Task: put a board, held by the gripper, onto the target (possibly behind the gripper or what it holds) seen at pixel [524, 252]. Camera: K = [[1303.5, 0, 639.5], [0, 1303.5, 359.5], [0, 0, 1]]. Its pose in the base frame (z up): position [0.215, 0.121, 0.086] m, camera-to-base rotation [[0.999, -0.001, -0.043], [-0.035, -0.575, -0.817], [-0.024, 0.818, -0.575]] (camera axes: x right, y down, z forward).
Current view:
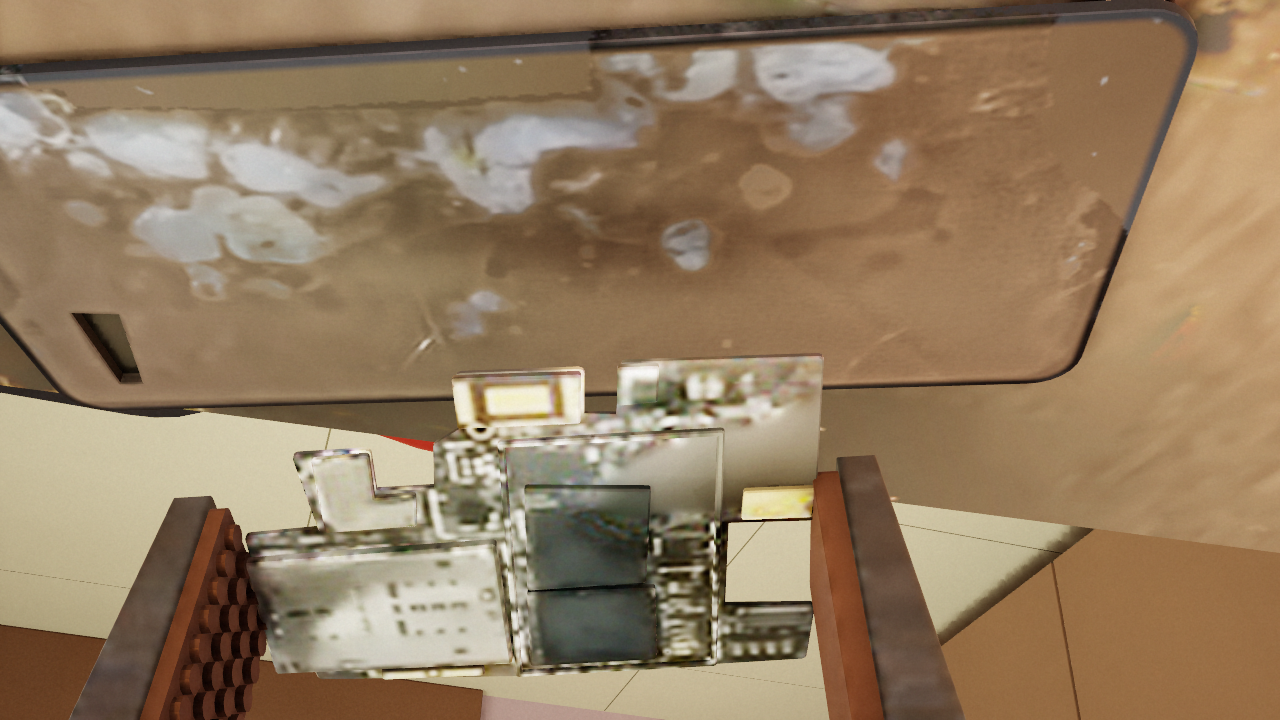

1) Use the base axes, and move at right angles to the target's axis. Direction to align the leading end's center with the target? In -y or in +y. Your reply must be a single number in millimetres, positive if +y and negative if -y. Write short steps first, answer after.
Move right ≈ -3.8 mm, along [0.99, -0.15, 0.00]
Move away from the camera ≈ -0.6 mm, along [-0.15, -0.99, 0.00]
y: -3.8 × -0.15 + -0.6 × -0.99 = 1.2 mm
Final answer: +1.2
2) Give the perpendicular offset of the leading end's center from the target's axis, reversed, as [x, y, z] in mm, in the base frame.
[-3.7, 1.2, 0.0]
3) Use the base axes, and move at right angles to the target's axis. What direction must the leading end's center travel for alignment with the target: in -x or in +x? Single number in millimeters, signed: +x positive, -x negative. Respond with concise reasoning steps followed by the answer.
Move right ≈ -3.8 mm, along [0.99, -0.15, 0.00]
Move away from the camera ≈ -0.6 mm, along [-0.15, -0.99, 0.00]
x: -3.8 × 0.99 + -0.6 × -0.15 = -3.7 mm
Final answer: -3.7
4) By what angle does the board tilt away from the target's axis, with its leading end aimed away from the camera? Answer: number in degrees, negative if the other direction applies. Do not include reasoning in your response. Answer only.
+19
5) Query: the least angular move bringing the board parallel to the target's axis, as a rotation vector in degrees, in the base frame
[19, -3, 0]
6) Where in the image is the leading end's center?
(530, 528)
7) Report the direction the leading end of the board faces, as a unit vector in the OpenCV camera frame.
[-0.01, -0.59, 0.81]
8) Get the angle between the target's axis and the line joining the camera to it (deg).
51°
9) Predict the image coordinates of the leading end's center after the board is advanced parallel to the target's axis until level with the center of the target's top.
(552, 257)
